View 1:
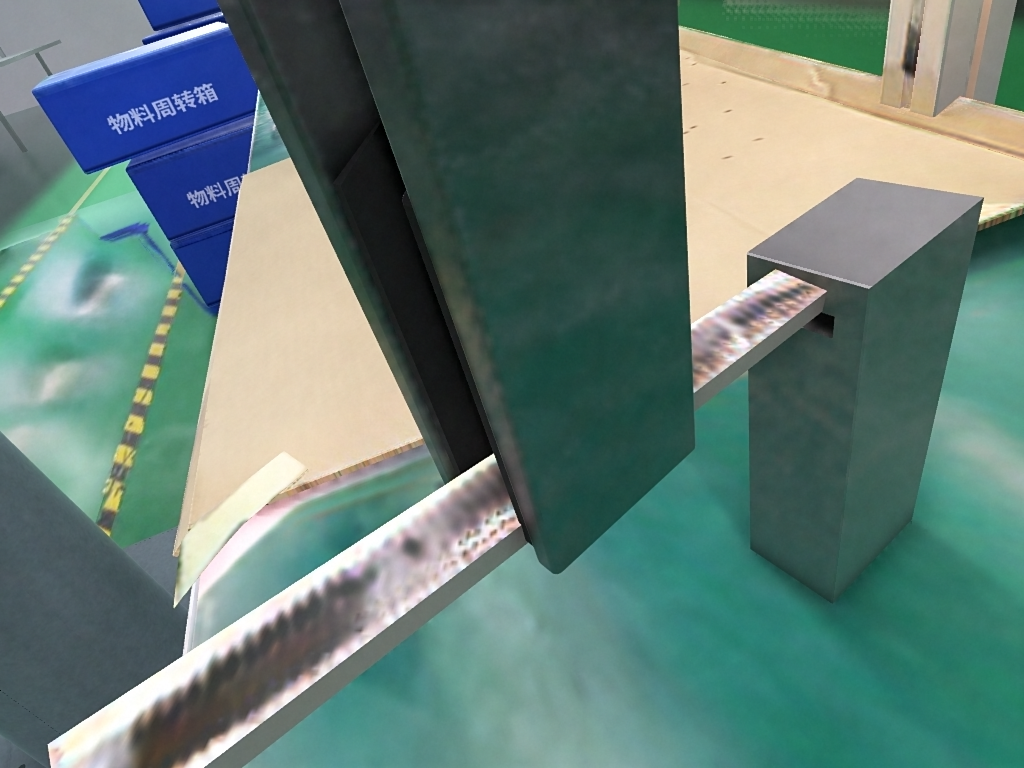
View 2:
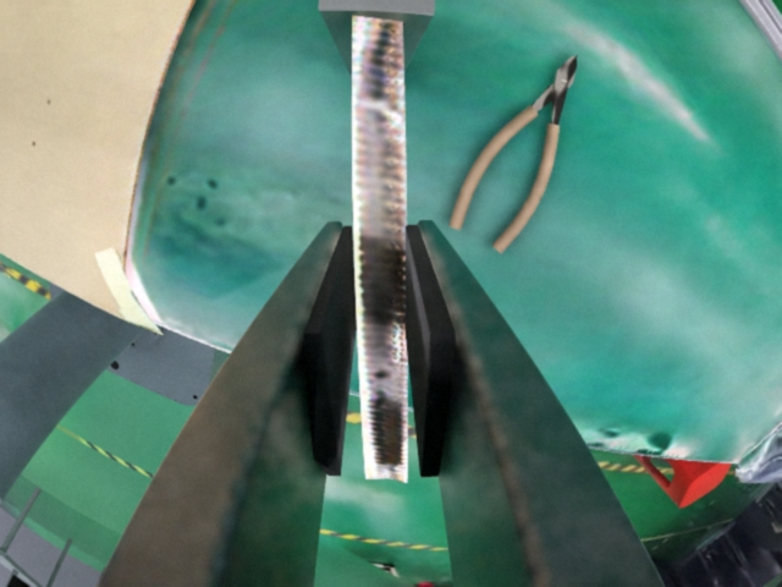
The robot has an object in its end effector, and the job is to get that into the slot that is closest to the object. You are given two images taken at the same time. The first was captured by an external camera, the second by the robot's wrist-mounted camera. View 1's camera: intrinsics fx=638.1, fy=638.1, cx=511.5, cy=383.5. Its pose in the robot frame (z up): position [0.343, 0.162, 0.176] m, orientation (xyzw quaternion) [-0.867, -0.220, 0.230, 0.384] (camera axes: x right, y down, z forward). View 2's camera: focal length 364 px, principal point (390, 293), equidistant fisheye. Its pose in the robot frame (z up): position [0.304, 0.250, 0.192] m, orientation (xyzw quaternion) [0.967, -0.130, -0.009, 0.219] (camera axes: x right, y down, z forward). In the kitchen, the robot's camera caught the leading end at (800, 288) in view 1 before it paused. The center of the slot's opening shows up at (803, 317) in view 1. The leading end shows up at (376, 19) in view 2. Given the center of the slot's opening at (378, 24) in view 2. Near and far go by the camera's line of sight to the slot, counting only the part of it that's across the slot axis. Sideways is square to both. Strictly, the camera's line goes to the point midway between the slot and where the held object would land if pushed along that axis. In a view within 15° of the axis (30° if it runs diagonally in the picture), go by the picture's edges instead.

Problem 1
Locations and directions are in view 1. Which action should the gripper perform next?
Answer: Swing the object's tail end 6 degrees to the far side, pivoting on its leading end. Turn it 5 degrees counterclockwise, as seen from its tail end. Move the object 5.1 mm toward the bottom of the picture and 5.6 mm to the far side. Then push it straight in.

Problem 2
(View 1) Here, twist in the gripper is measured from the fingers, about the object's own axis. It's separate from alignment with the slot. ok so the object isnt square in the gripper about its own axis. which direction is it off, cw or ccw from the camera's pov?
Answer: cw

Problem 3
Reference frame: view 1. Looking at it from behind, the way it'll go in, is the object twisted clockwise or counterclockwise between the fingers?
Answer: clockwise
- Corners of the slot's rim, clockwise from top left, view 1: (775, 297), (834, 316), (832, 338), (775, 318)
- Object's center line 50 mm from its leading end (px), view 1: (633, 405)
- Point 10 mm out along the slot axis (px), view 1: (773, 341)
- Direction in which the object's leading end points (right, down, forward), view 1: [0.76, -0.46, 0.46]
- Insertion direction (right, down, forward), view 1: [0.78, -0.51, 0.36]
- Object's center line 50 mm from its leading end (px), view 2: (377, 215)
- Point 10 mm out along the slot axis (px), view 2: (376, 58)
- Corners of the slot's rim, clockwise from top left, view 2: (352, 20), (404, 23), (403, 28), (353, 26)
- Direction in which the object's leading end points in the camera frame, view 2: [0.00, -0.94, -0.34]
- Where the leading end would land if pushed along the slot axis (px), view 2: (377, 15)
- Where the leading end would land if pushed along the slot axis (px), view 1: (803, 286)
